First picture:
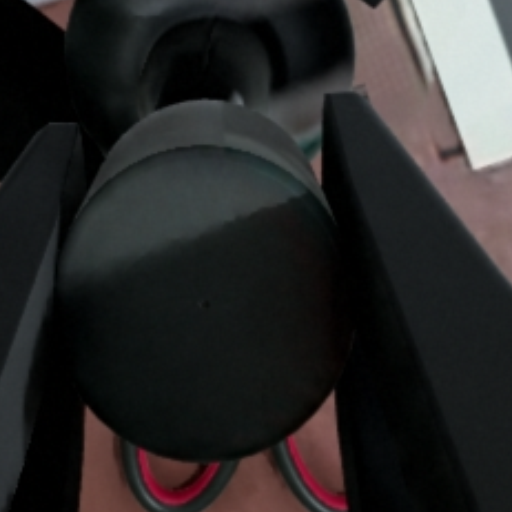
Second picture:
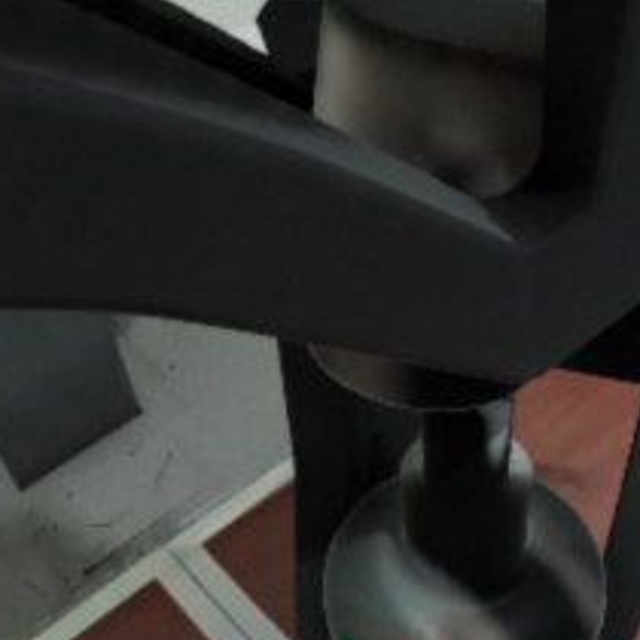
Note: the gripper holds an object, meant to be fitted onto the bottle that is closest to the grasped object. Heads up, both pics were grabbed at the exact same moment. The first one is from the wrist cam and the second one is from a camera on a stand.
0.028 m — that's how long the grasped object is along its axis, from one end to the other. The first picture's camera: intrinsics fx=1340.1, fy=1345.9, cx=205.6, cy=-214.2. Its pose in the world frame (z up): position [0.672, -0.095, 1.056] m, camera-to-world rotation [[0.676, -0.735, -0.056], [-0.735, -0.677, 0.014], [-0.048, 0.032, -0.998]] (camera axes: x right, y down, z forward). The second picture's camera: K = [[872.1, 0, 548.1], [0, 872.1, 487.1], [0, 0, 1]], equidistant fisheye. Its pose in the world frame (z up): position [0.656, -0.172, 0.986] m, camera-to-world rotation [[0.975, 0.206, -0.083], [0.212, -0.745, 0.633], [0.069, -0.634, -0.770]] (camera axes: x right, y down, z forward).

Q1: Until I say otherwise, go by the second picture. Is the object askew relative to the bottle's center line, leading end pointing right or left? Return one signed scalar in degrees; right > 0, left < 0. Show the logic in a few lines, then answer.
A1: Leading end at [425, 328]
20 mm back along its center line: [462, 110]
If it were straight, that would be at [419, 110]
The difference has a component of 43.2 px right
At about 14.4 px/mm, that's 43.2 / 14.4 = 3.0 mm
Its rear end leans asin(3.0 / 20) = 9° that way, so its leading end points left
Answer: -9
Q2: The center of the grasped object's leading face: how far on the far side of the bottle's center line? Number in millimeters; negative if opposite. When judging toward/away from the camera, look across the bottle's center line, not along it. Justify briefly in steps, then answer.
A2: The second picture: leading end at [425, 328], bottle at [467, 390]
The first picture: leading end at [206, 219], bottle at [197, 131]
Let g be the gap along the axis, d the offset away from the second picture's camera, and s the offset to the right in the second picture
s ≈ -3.6 mm
In the second picture it looks 5.2 mm out along the axis: 0.72 g + 0.7 d + 0.02 s = 5.2
In the first picture it looks 2.2 mm across the axis (right is positive): -0.97 d + 0.25 s = 2.2
Solving: g = 10.4 mm, d = -3.2 mm
Answer: -3.2
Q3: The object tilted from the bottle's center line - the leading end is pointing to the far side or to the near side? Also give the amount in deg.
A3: near side, 1°
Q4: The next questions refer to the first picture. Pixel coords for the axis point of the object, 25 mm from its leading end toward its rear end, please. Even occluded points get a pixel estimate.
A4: [204, 292]
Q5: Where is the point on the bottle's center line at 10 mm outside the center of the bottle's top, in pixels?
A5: [191, 164]
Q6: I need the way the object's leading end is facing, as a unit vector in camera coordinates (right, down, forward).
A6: [0.01, 0.12, 0.99]
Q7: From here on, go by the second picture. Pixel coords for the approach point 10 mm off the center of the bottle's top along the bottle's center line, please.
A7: [467, 307]
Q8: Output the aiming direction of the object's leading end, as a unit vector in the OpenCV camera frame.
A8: [-0.21, 0.65, 0.73]
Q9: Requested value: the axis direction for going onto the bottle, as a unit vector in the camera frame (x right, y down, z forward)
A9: [-0.07, 0.63, 0.77]
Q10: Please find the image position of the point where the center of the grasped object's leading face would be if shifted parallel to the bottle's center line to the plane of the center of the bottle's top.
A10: [429, 415]
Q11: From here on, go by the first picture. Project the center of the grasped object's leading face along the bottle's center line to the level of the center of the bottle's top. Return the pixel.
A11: [211, 180]
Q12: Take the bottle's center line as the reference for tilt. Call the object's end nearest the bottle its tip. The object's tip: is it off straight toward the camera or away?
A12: Away, by 9°.
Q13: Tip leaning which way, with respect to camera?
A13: Away from the camera.
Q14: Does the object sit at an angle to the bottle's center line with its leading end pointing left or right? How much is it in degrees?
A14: left, 1°
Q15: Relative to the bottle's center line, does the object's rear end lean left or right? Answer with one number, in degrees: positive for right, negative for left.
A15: 1
